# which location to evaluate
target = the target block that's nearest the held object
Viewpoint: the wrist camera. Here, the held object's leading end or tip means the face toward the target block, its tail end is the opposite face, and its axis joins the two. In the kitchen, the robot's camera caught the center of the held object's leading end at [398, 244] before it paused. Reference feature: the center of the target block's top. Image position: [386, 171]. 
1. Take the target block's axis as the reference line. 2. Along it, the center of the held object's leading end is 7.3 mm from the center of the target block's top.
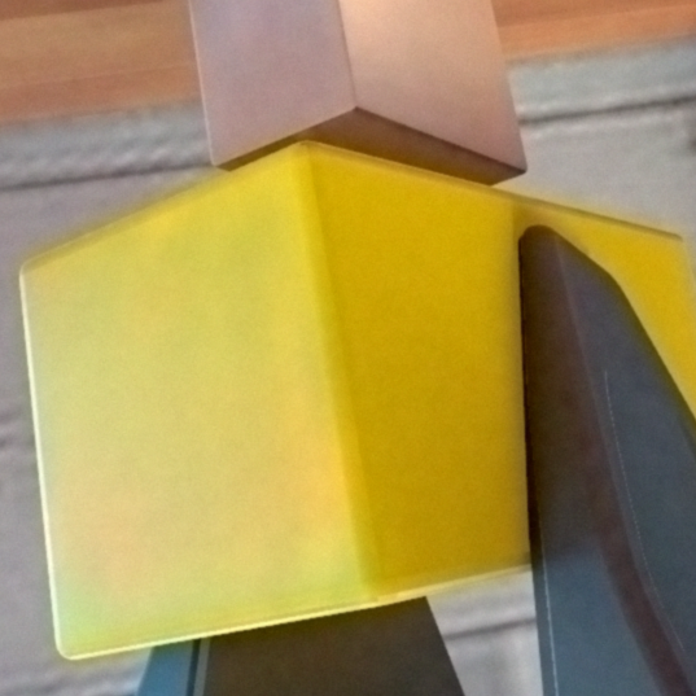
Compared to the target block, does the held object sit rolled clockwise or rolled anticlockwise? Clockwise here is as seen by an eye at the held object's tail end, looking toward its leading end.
Anticlockwise

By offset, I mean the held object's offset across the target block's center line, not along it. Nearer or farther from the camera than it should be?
nearer

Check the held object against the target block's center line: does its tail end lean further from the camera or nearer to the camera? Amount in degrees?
1° further

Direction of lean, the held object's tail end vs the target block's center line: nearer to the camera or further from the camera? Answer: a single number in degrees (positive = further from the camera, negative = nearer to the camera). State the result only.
1

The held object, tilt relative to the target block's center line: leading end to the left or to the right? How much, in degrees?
0°

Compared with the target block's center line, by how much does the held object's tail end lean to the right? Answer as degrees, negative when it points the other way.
0

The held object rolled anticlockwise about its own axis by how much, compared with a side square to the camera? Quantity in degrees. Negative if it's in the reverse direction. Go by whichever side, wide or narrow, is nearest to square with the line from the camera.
33

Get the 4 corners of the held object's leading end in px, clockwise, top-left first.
[8, 262], [306, 131], [686, 231], [449, 307]

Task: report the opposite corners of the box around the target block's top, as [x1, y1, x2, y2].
[210, 107, 537, 219]

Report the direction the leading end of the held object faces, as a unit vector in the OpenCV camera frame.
[-0.18, -0.94, 0.29]

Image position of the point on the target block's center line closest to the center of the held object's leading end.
[400, 248]

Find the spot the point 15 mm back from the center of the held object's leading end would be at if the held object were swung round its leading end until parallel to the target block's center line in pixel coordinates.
[430, 416]

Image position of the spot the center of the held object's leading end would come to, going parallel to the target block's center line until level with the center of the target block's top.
[384, 166]
